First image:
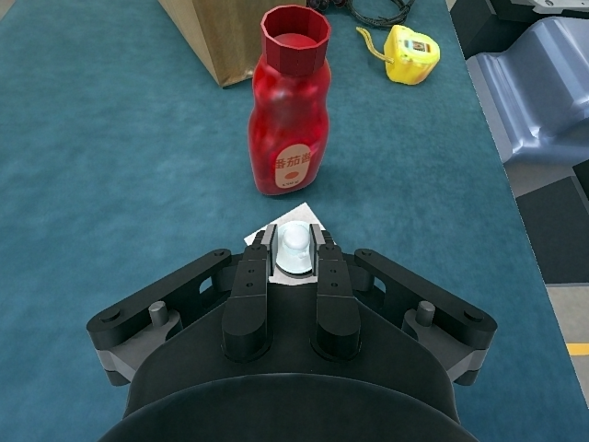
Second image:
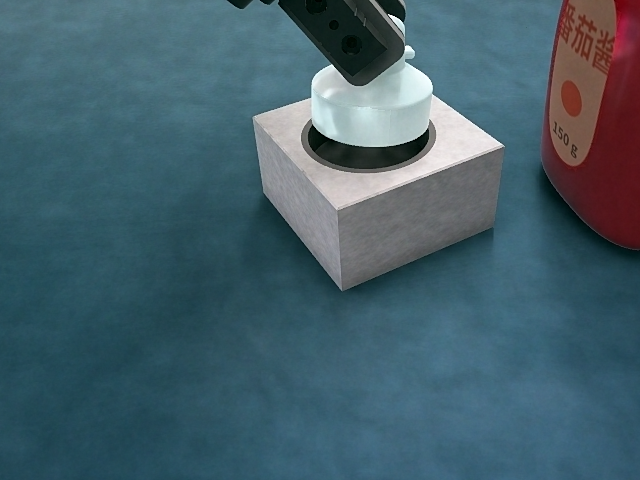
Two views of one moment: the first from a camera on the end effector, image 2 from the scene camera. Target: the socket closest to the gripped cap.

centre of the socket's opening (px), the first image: [299, 250]
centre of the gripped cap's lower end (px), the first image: [297, 249]
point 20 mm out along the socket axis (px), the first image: [301, 245]
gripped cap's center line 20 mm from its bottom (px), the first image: [296, 242]
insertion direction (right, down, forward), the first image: [-0.08, 0.33, 0.94]
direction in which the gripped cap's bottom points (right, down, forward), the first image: [0.03, 0.38, 0.92]
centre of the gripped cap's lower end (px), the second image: [369, 120]
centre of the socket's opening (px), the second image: [368, 133]
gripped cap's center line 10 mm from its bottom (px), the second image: [371, 94]
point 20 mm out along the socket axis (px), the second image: [367, 83]
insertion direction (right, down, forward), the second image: [0.06, 0.75, 0.66]
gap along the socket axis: 4 mm
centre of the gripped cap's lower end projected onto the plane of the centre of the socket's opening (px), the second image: [370, 130]
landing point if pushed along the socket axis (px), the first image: [296, 250]

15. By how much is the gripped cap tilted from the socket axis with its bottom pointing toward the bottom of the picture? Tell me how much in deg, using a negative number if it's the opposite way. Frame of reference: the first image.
3

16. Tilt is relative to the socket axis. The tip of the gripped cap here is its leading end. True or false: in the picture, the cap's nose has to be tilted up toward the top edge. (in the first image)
True

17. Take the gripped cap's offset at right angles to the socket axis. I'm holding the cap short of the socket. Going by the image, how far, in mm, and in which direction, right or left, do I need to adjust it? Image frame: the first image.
2 mm, right

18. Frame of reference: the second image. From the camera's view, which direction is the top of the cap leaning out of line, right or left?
Right

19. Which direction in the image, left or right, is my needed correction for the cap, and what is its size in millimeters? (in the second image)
Left, 1 mm

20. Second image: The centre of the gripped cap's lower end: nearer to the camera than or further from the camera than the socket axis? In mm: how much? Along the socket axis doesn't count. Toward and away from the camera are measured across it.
further, 2 mm

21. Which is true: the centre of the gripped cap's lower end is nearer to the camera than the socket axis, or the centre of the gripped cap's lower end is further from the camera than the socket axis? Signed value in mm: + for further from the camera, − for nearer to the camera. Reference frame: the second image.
2
